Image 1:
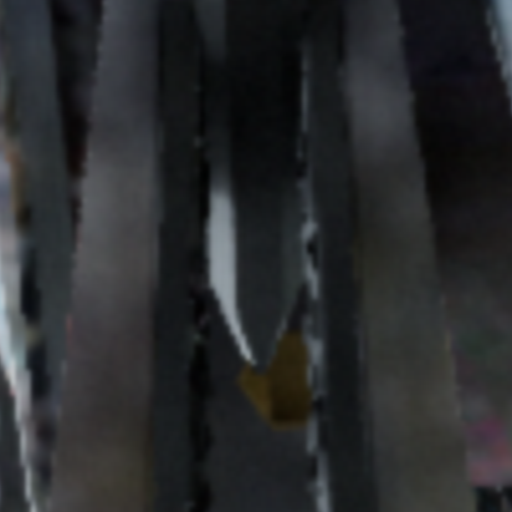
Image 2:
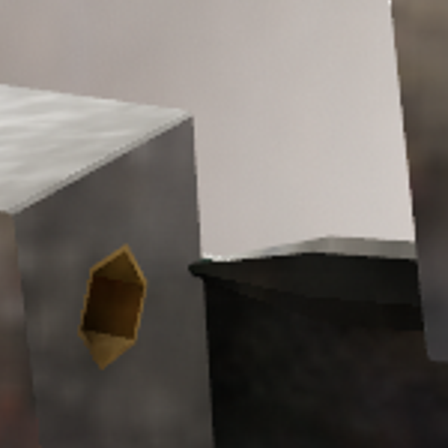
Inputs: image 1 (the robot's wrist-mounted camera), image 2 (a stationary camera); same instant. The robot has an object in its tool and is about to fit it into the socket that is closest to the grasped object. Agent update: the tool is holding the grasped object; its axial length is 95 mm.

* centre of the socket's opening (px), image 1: [300, 376]
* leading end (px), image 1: [260, 370]
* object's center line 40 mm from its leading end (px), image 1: [252, 86]
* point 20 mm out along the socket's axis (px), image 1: [300, 232]
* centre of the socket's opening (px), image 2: [113, 306]
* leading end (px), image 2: [190, 268]
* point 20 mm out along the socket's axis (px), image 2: [307, 344]
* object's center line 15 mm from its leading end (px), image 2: [336, 279]
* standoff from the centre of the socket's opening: 6.1 mm
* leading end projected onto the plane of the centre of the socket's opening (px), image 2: [133, 257]
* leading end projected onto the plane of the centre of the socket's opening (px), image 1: [260, 412]
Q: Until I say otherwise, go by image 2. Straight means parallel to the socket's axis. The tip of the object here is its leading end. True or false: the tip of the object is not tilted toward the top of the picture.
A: True
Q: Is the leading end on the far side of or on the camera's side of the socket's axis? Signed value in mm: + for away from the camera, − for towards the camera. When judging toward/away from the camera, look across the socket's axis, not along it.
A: 1.7
